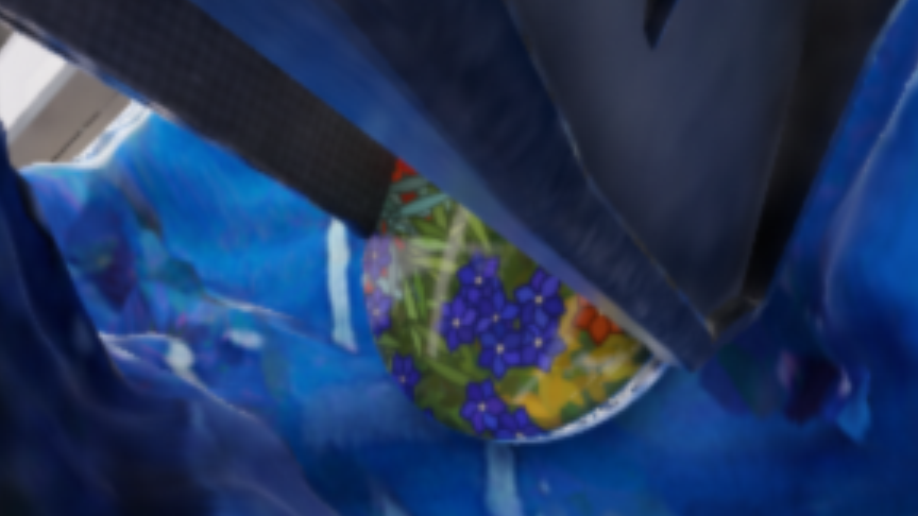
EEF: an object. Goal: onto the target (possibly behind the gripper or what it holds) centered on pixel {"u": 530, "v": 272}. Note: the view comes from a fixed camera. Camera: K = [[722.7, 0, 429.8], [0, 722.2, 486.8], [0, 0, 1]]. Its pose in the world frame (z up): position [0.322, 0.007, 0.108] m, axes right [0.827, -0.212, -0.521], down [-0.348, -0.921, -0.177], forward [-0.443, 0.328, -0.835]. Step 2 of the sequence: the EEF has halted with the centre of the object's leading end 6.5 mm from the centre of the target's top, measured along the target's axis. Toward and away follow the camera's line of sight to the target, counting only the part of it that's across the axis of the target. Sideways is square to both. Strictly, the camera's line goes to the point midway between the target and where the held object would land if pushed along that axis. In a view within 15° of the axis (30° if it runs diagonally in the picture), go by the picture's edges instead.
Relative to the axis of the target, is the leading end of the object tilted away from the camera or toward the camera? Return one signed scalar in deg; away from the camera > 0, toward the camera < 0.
4

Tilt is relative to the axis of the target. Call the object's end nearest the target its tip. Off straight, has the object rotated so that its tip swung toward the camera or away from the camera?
Away from the camera

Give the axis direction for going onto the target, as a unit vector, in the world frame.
[0.00, 0.00, -1.00]

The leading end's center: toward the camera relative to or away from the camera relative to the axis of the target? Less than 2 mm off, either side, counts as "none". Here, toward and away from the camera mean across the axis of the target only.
none

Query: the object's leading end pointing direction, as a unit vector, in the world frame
[0.19, 0.15, -0.97]

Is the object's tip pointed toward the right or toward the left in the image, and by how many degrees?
Toward the right, 14°

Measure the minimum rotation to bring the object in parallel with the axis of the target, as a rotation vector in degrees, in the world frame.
[-9, 11, 0]

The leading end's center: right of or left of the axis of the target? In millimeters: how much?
right, 0.4 mm
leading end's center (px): [512, 248]
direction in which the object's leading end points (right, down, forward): [0.63, -0.04, 0.77]
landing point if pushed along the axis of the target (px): [535, 272]
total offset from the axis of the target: 0.7 mm
